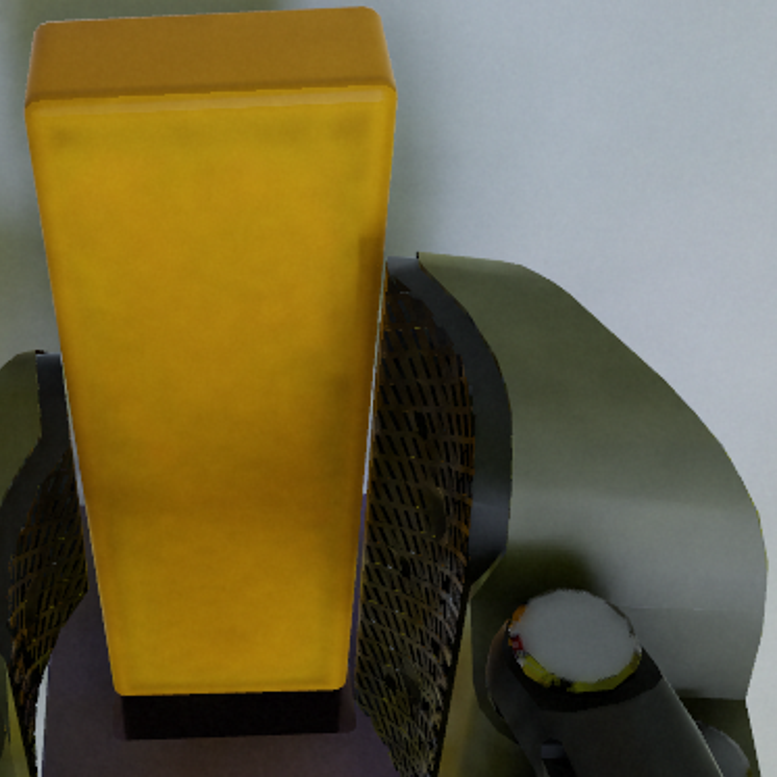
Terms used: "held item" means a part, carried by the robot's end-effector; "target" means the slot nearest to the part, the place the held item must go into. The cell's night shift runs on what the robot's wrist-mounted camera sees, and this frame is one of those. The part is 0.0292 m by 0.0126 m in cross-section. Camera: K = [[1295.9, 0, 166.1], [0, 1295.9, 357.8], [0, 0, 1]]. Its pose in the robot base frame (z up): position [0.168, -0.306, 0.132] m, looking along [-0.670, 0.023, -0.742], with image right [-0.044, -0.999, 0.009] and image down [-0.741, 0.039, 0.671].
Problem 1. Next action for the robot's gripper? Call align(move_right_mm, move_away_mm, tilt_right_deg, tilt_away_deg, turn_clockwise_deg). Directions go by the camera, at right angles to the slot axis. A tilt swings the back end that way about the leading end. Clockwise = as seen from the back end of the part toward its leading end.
align(0.4, 0.0, 0, 4, -1)

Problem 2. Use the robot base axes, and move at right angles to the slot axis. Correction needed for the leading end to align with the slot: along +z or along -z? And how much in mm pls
0.0 mm

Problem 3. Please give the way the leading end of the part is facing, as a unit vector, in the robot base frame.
[-1.00, -0.01, -0.06]

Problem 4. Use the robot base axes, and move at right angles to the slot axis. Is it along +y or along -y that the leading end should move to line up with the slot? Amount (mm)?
-y, 0.4 mm

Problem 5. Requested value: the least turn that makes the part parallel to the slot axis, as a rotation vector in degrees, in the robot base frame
[0, 3, -1]

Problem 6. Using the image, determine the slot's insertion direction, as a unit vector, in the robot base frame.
[-1.00, 0.00, 0.00]

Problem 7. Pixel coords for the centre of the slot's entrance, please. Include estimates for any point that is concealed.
(232, 686)

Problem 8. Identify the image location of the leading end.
(228, 652)

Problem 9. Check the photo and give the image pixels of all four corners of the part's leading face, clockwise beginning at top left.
(117, 614), (337, 607), (346, 693), (114, 699)

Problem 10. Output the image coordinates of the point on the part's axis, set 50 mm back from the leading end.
(219, 388)

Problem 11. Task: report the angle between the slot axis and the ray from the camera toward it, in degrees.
33.6°

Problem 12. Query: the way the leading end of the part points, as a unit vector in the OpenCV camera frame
[0.05, 0.70, 0.71]

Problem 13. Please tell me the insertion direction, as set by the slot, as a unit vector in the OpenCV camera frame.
[0.04, 0.74, 0.67]

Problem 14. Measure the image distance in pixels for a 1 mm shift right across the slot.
7.5

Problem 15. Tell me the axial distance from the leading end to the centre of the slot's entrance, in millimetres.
7.8 mm

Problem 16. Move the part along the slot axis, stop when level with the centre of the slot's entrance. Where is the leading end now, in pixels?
(229, 686)
